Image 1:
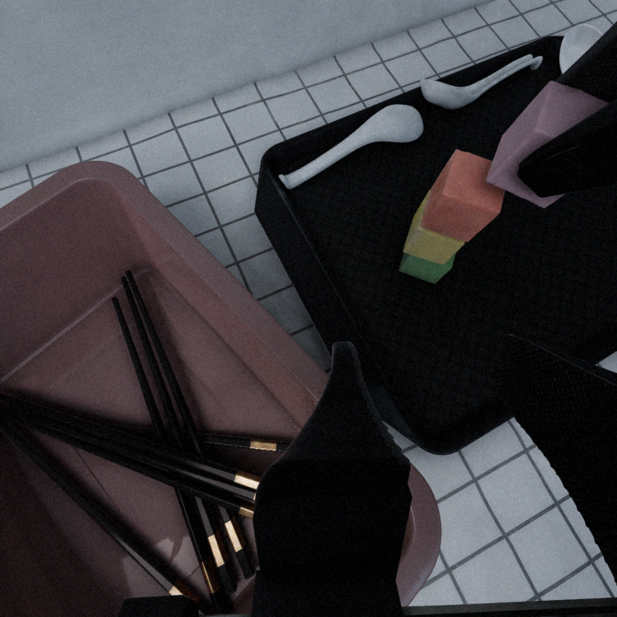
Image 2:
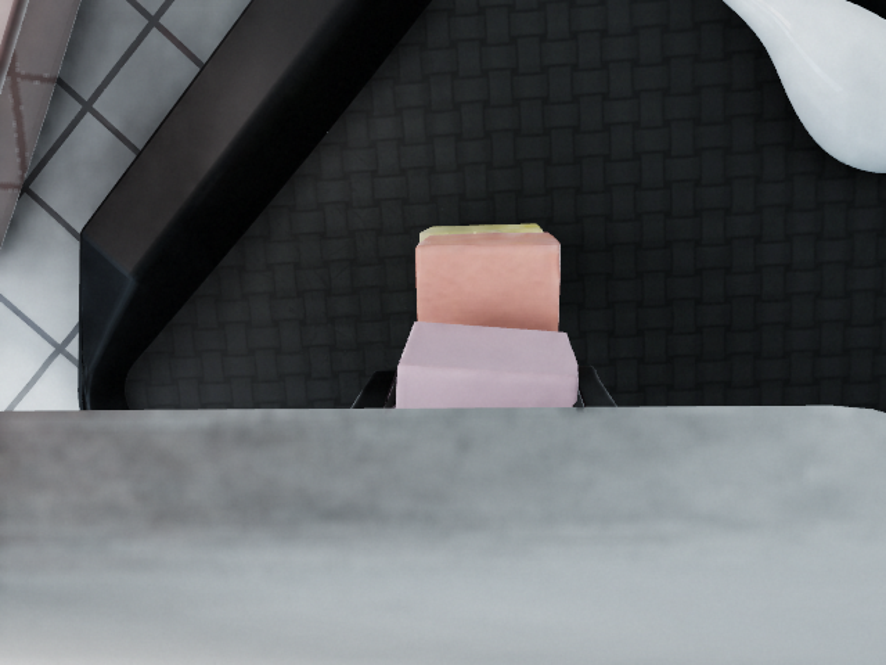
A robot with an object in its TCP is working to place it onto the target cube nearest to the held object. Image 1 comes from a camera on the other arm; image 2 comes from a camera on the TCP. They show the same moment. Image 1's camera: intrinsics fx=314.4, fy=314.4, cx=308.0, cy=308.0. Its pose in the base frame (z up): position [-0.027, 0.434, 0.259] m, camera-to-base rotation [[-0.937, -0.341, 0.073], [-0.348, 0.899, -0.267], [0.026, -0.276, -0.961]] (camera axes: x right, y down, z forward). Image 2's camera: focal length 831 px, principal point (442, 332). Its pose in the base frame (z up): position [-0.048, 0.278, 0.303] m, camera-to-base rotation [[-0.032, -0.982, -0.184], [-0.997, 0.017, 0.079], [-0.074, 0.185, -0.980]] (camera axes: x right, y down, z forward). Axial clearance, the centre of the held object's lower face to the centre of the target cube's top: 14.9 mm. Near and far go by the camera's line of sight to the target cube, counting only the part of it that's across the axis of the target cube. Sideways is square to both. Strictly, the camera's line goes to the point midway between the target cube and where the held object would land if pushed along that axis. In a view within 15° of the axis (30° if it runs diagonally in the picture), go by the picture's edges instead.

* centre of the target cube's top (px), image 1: (477, 179)
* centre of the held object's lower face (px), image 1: (522, 171)
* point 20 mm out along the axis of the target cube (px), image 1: (498, 153)
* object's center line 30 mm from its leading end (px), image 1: (572, 125)
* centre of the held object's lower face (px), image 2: (484, 398)
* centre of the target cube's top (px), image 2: (488, 315)
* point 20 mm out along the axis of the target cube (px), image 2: (486, 331)
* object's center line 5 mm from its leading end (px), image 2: (484, 405)
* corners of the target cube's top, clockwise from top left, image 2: (414, 245), (560, 241), (561, 385), (419, 386)
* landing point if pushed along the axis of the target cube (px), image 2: (486, 382)
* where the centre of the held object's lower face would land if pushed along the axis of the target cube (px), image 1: (504, 189)

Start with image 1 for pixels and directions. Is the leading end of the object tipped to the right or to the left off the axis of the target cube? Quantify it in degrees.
left, 3°

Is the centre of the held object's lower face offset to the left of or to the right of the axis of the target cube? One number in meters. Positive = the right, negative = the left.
0.0155

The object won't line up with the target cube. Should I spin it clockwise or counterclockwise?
Spin it 6° counterclockwise.
